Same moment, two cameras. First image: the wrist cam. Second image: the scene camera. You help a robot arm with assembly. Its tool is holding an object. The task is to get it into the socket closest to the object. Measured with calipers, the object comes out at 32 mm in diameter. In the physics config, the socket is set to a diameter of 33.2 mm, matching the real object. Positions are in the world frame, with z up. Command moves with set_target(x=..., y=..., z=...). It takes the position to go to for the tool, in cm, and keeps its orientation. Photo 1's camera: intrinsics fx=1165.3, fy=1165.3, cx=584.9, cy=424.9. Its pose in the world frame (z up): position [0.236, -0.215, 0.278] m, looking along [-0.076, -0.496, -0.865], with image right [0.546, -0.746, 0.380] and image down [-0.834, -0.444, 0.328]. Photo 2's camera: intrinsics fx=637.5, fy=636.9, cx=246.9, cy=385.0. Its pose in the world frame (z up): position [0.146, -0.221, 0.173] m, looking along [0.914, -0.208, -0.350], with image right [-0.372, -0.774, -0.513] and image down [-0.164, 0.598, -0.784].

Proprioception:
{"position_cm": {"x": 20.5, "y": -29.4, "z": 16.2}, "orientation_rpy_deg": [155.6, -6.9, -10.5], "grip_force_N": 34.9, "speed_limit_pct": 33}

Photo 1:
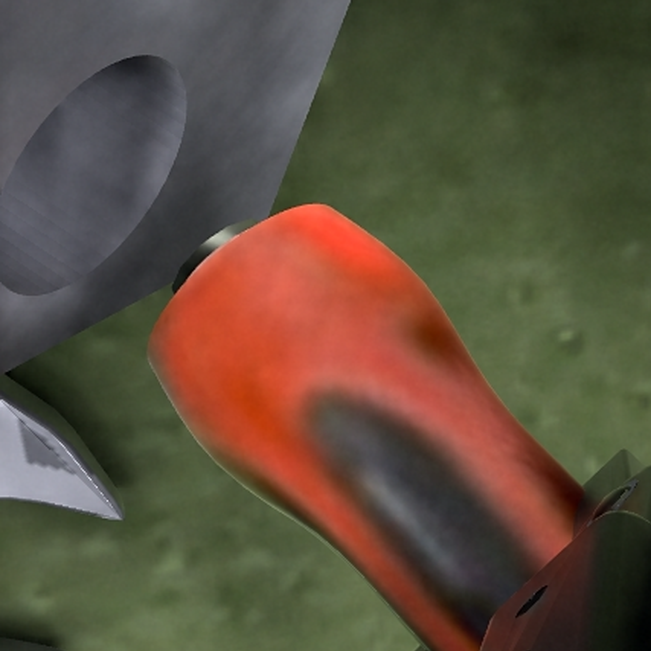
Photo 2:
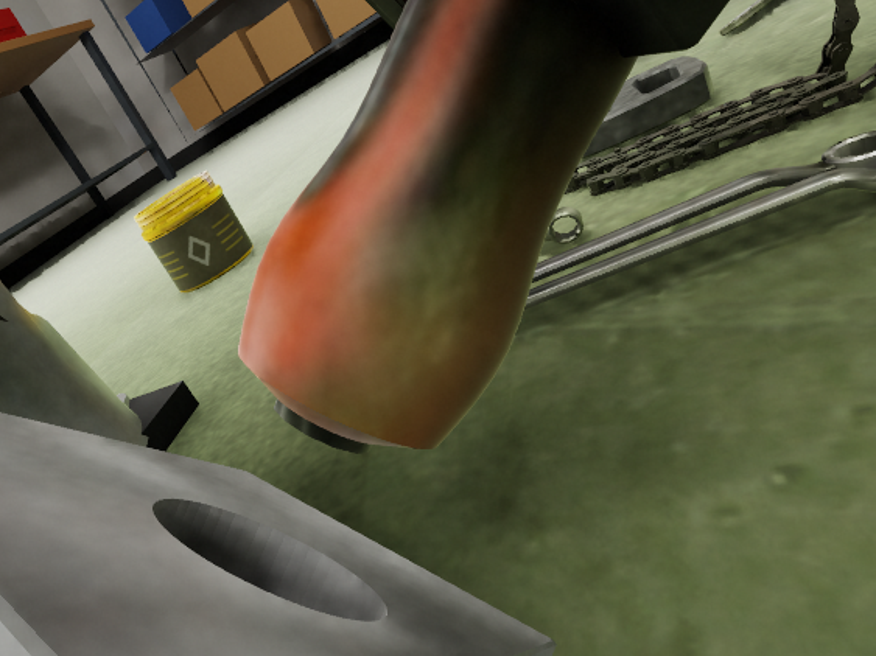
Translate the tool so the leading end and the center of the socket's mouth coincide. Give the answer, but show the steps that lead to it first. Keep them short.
Now at {"x": 20.5, "y": -29.4, "z": 16.2}
Move by {"x": 0.0, "y": 1.5, "z": -1.0}
x: 20.5 + 0.0 = 20.5
y: -29.4 + 1.5 = -27.9
z: 16.2 - 1.0 = 15.2
Answer: set_target(x=20.5, y=-27.9, z=15.2)
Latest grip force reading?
34.9 N
